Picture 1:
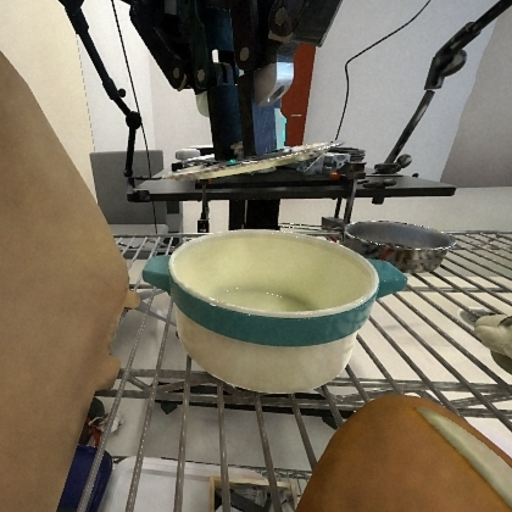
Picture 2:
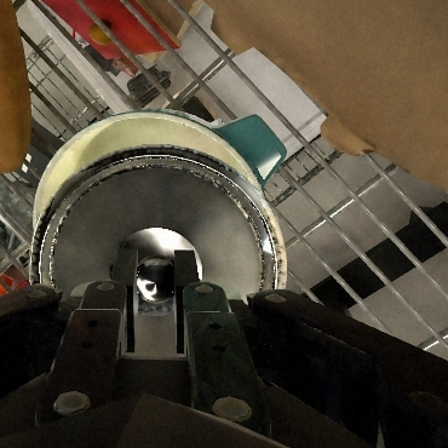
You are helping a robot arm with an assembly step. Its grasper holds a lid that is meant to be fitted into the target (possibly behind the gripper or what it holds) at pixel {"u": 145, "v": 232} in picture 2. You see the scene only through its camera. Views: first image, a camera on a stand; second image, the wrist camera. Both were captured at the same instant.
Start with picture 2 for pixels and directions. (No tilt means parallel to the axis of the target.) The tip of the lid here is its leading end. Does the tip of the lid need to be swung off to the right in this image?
Yes.
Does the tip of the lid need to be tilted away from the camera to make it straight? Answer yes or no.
no
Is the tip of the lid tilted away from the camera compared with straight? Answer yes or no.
yes
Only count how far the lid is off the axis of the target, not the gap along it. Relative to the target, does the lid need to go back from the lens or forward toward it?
Back from the lens, 11.2 mm.
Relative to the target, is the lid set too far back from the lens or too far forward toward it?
Too far forward toward the lens, 11.2 mm.
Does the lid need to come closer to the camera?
No.
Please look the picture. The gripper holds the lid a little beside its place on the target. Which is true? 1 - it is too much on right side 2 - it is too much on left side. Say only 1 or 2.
1
